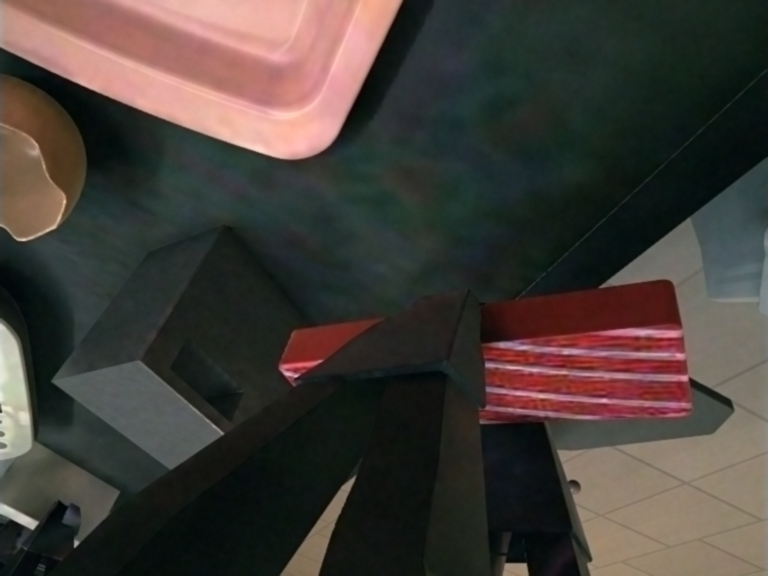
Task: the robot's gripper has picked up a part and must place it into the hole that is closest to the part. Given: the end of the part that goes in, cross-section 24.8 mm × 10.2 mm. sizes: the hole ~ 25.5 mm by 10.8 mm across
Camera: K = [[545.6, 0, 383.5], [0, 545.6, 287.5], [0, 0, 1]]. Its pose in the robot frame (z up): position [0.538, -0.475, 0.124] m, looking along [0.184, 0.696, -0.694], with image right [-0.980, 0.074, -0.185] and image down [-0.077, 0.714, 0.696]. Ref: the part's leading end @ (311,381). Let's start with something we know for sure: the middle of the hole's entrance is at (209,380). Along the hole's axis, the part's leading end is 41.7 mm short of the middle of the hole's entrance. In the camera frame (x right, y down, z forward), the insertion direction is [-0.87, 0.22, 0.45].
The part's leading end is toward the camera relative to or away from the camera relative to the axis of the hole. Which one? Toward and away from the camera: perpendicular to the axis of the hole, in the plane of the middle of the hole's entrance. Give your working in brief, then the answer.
Leading end at (311,381), hole at (209,380)
Gap along the axis ≈ 41.7 mm
Pushed straight in, it lands at (181,404)
Its miss has a component of 30.7 px toward the camera
Scale that way ≈ 2.91 px/mm
Offset = 30.7 / 2.91 = 10.5 mm
So: toward
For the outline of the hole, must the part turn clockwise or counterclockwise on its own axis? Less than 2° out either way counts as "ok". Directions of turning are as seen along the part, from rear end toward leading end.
ok
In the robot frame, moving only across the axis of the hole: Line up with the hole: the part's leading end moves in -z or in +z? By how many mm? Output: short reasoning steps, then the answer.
Move down in the image ≈ -4.7 mm, along [-0.28, 0.62, 0.73]
Move away from the camera ≈ 10.5 mm, along [-0.29, 0.67, -0.68]
z: -4.7 × 0.73 + 10.5 × -0.68 = -10.6 mm
So: -z, 10.6 mm
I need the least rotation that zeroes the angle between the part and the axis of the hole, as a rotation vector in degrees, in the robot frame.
[1, -2, 4]
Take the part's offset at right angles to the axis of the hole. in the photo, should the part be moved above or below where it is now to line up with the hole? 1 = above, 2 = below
1
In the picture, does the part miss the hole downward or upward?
It misses downward in the picture.
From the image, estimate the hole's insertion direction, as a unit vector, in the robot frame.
[0.92, 0.40, 0.00]
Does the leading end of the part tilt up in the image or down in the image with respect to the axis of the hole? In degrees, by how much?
up, 4°
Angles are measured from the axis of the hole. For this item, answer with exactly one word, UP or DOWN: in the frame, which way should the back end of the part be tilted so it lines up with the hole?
UP
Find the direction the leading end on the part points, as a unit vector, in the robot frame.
[0.94, 0.34, -0.04]
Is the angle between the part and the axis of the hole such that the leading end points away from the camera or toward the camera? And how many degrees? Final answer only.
toward, 1°
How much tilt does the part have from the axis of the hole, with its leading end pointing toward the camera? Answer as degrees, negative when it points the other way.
1
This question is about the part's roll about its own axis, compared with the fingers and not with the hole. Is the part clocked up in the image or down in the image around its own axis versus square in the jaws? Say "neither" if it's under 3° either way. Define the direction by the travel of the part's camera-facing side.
neither
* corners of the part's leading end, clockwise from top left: (291,328), (342,394), (330,430), (274,366)
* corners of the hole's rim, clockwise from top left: (187,336), (244,391), (230,423), (169,368)
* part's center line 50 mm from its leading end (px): (535,362)
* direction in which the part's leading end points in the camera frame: [-0.89, 0.14, 0.44]
